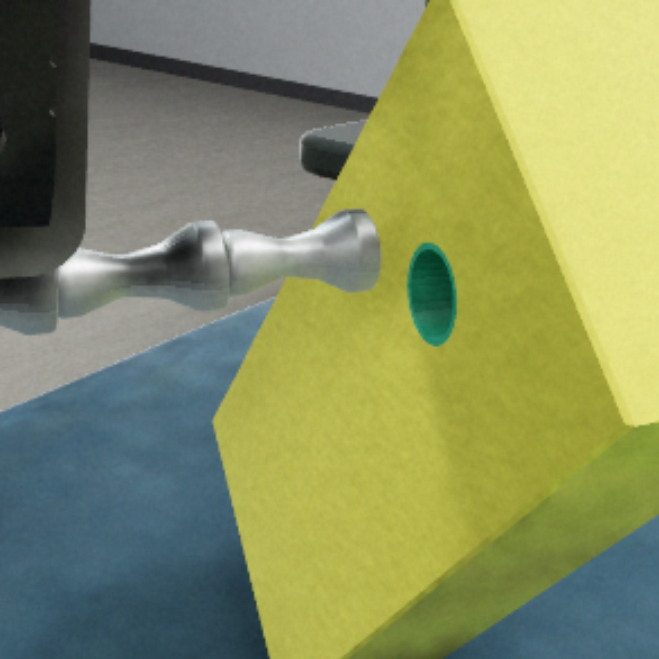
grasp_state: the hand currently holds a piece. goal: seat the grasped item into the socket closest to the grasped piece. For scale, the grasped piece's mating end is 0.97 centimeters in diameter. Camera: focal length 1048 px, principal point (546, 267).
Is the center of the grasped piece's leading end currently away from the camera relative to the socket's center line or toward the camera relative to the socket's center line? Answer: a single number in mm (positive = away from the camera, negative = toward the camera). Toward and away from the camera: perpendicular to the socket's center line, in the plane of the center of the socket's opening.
+3

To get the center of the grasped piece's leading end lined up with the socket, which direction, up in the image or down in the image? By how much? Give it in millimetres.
down, 6 mm

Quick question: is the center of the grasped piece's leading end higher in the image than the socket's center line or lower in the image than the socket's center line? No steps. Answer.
higher

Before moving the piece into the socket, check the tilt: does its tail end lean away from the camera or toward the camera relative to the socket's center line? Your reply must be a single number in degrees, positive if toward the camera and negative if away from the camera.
-1

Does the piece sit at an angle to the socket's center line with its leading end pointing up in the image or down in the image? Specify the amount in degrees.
up, 1 degree

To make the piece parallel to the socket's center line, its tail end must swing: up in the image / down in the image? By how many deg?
up, 1 degree
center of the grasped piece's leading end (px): (365, 249)
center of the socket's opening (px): (431, 294)
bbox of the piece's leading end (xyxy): [349, 208, 383, 290]
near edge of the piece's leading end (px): (383, 247)
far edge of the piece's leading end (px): (349, 251)
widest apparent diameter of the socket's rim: 90 px
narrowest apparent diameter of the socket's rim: 42 px
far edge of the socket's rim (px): (410, 295)
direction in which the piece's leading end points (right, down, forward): [0.83, -0.10, 0.55]
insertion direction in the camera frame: [0.83, -0.07, 0.56]
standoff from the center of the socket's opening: 7 mm
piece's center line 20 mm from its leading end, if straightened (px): (194, 261)
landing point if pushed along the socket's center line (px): (416, 246)
